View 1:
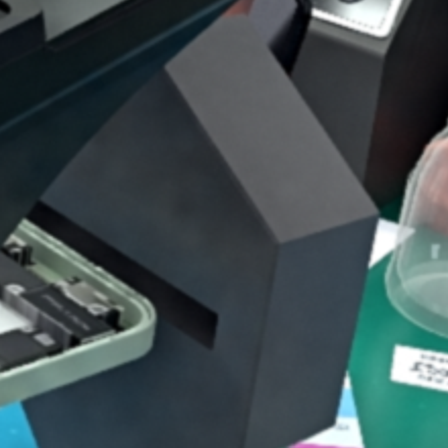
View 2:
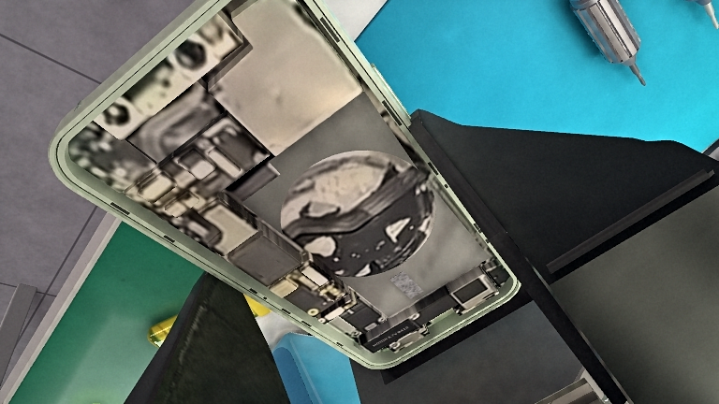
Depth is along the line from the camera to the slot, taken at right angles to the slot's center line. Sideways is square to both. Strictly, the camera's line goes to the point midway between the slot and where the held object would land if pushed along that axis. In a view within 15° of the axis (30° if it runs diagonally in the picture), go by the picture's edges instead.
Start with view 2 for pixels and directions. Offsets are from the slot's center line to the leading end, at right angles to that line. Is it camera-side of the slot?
Yes.

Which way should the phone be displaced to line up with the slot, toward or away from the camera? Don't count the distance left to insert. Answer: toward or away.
away

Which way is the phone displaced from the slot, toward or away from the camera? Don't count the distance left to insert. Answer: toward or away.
toward
